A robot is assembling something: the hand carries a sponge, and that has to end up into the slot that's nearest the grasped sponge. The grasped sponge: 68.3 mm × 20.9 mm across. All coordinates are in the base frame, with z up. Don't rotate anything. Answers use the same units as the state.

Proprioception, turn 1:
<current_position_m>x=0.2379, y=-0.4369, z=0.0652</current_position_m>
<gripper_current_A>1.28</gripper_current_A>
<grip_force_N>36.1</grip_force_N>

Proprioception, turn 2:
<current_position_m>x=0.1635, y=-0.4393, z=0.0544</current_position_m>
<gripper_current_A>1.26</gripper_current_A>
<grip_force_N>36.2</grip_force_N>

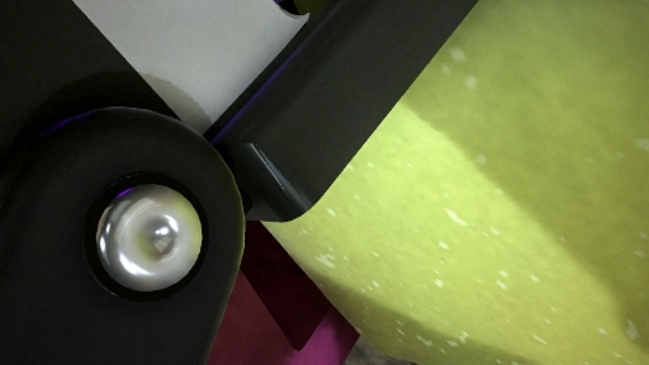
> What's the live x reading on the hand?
0.1635 m
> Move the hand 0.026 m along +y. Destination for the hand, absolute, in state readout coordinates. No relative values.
x=0.1635, y=-0.4133, z=0.0544
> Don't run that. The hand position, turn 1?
x=0.2379, y=-0.4369, z=0.0652
